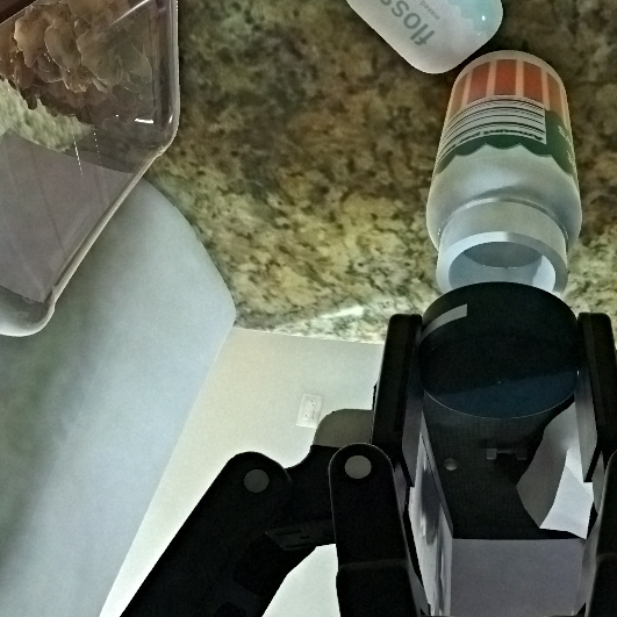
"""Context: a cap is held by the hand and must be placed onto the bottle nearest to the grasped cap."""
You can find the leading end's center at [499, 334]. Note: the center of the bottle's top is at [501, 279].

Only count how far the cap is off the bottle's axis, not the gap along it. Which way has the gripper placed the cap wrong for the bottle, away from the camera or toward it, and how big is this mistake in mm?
Toward the camera, 4.6 mm.

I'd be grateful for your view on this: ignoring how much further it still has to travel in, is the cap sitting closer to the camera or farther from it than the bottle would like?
closer

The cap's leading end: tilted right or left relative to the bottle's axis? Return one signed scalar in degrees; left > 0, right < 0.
1

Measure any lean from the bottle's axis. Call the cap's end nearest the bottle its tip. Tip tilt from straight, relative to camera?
2° away from the camera.

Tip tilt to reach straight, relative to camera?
2° toward the camera.
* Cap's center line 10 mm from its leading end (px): [499, 366]
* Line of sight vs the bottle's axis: 49°

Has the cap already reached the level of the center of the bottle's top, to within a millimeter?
No
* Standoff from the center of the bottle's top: 22.9 mm
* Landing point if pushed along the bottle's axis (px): [500, 268]
